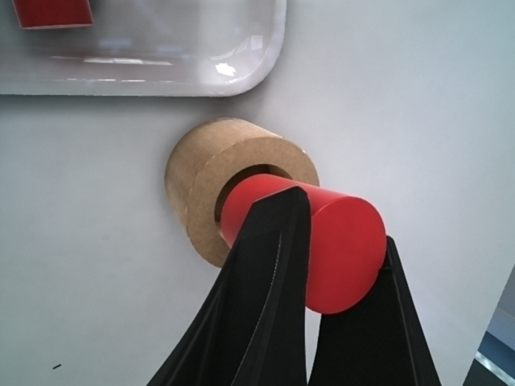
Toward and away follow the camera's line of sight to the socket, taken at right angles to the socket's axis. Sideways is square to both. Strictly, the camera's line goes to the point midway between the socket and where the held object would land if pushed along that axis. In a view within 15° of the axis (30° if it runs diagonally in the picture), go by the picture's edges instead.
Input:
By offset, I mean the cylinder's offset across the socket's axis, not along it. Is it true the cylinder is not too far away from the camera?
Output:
Yes

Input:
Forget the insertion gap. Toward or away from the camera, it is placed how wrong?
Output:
Too much toward the camera

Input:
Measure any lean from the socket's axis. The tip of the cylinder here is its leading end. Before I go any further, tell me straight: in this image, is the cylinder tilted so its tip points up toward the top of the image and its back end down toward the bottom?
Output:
No

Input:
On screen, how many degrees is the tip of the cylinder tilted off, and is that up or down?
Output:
9°, down

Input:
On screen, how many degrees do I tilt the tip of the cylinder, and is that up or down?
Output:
9°, up
